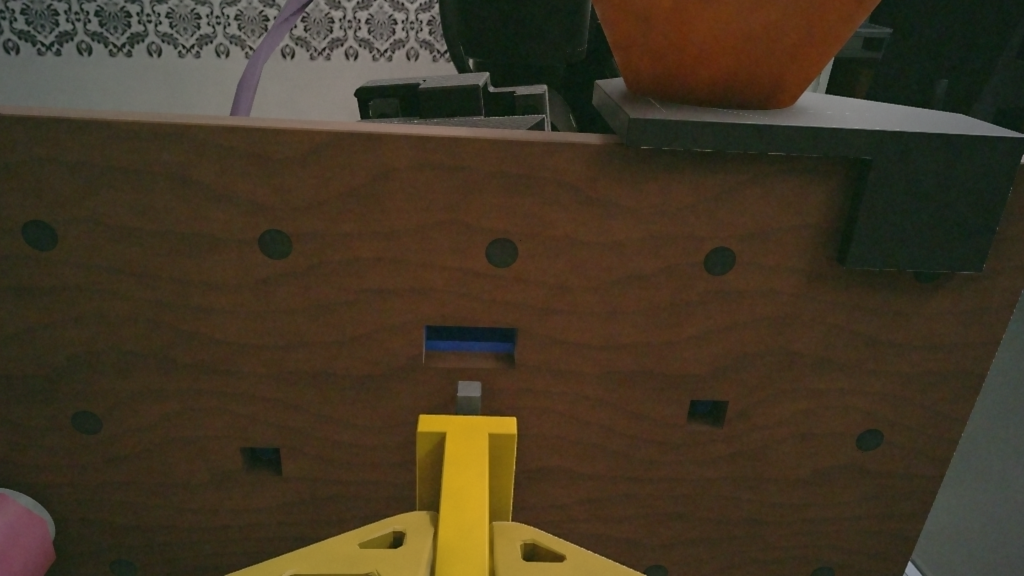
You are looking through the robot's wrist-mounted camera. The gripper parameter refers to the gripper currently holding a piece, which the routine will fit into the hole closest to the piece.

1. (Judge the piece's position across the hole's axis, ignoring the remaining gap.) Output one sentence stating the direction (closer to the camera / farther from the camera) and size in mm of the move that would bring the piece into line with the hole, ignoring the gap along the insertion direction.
Move it 2.4 mm closer to the camera.

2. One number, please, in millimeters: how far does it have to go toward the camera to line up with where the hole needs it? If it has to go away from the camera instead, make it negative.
+2.4 mm

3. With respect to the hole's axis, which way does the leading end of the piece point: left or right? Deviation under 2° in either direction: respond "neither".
neither

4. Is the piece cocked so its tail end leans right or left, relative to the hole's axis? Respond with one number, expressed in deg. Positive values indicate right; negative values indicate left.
-1

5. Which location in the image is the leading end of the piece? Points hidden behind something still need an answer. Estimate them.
(467, 419)

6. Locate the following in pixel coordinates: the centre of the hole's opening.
(470, 347)

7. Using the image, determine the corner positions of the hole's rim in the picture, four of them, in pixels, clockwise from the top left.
(423, 325), (518, 328), (515, 368), (423, 365)

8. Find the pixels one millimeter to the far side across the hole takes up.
4.5

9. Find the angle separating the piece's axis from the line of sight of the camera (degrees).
37°

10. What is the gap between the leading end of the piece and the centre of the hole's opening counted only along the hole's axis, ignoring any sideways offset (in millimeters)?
19.5 mm

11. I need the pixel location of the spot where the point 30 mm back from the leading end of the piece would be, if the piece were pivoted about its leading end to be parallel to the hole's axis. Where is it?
(464, 558)

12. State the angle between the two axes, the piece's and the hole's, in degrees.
1°
